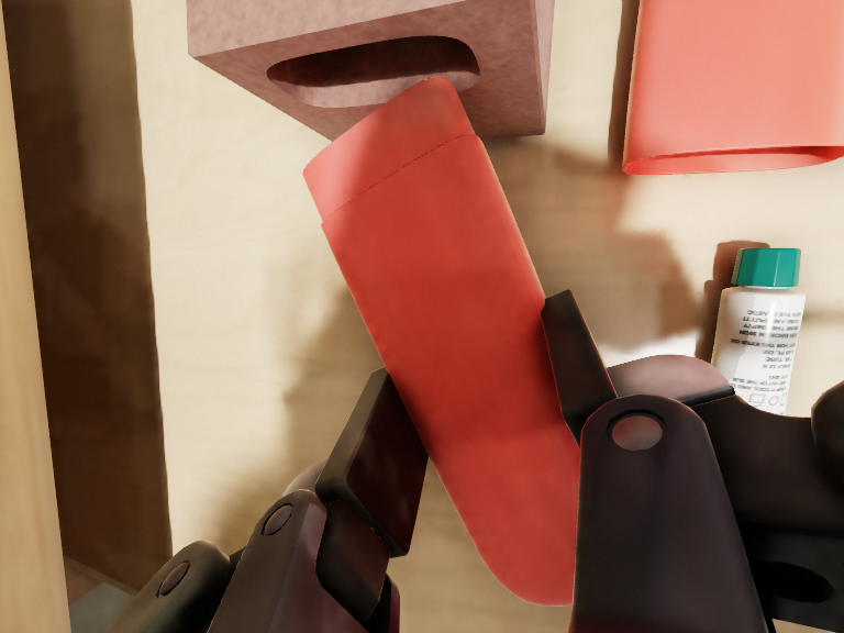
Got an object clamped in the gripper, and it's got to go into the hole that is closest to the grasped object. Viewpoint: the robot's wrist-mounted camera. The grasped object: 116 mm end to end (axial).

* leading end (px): x=376, y=134
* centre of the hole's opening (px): x=372, y=78
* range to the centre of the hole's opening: 9.5 cm
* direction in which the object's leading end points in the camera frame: [-0.40, -0.92, -0.01]
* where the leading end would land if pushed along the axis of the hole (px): x=377, y=93

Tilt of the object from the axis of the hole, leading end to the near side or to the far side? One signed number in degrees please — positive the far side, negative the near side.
10

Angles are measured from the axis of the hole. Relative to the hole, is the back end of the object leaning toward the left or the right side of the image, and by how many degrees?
Toward the right side, 24 degrees

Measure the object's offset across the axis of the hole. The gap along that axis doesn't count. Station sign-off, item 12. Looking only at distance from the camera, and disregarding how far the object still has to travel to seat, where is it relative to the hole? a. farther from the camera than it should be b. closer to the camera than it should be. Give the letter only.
a

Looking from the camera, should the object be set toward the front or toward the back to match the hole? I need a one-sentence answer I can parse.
It should be set toward the front.
